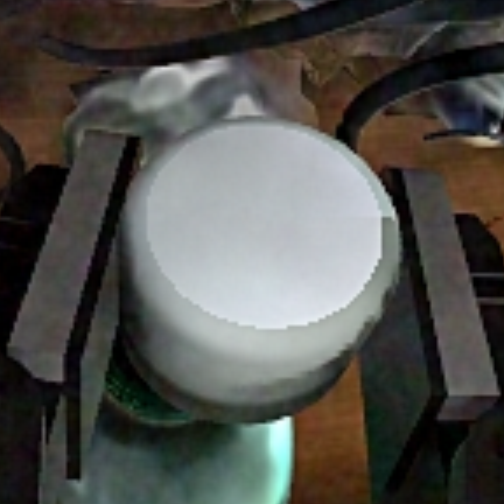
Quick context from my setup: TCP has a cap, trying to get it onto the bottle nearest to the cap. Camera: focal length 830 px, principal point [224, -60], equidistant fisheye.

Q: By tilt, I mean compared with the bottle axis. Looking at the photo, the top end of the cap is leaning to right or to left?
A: right

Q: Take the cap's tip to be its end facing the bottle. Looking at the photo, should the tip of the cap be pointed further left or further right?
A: It should be pointed further right.

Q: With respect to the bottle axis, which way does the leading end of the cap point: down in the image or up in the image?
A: Down

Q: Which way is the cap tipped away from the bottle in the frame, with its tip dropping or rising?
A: dropping
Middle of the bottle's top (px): [168, 326]
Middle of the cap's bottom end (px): [239, 311]
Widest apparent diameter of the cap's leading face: 242 px
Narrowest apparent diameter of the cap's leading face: 212 px
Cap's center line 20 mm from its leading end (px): [261, 237]
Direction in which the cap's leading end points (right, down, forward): [-0.10, 0.76, 0.64]
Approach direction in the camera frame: [-0.07, 0.63, 0.77]

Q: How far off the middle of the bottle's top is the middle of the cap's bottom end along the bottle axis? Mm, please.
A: Unclear from nearly end-on: about 1 to 14 mm. A look from the side would help.
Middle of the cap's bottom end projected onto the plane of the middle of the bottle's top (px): [234, 326]
